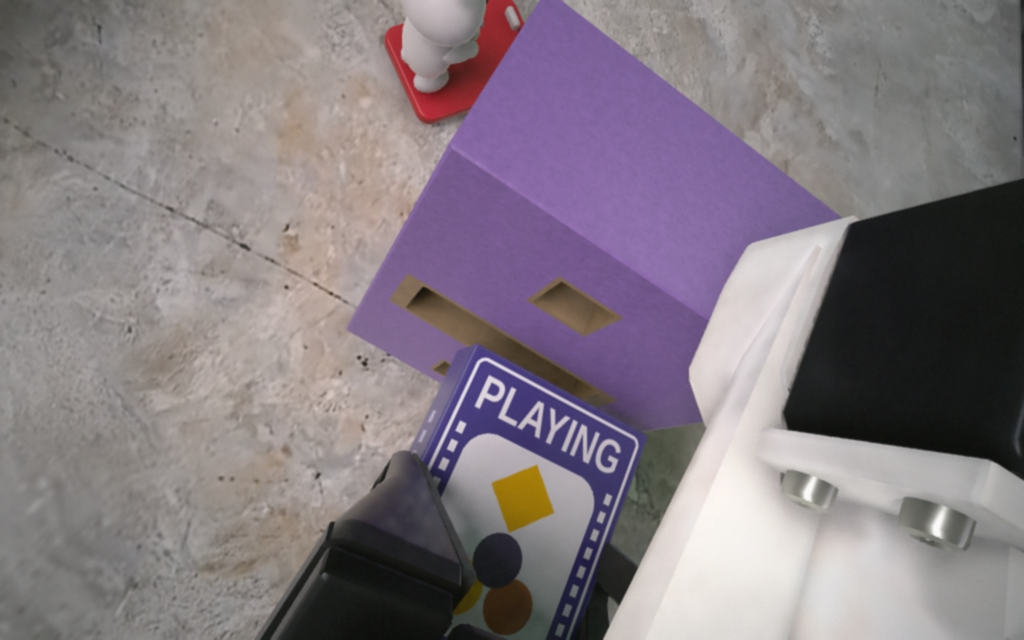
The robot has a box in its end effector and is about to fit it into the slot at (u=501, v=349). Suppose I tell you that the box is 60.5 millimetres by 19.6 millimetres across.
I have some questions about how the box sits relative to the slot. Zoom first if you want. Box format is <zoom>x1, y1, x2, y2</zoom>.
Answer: <zoom>330, 140, 830, 640</zoom>
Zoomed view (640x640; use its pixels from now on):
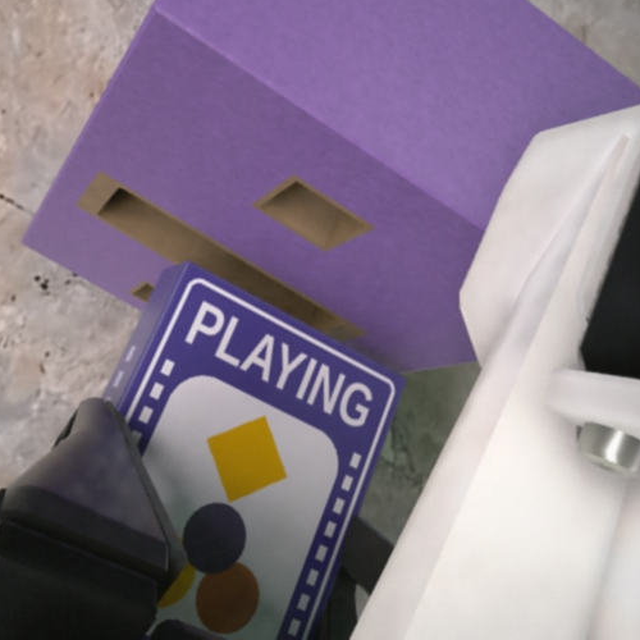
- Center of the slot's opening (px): (219, 268)
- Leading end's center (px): (285, 322)
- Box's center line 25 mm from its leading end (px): (243, 422)
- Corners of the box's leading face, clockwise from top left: (163, 267), (188, 258), (409, 378), (365, 375)
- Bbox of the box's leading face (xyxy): [163, 258, 409, 378]
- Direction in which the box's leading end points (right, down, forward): [0.40, -0.87, 0.30]
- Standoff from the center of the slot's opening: 0.61 cm
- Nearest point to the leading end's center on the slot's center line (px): (209, 289)
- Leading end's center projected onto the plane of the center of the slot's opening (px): (294, 300)
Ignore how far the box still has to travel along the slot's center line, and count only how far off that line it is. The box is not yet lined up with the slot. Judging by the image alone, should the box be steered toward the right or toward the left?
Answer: Toward the left
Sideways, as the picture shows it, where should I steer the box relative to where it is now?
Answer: Further left
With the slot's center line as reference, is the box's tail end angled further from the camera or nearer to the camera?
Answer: Further
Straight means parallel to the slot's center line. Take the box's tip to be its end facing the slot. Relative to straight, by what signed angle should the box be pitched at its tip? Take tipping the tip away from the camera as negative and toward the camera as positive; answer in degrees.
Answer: -7°
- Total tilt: 7°
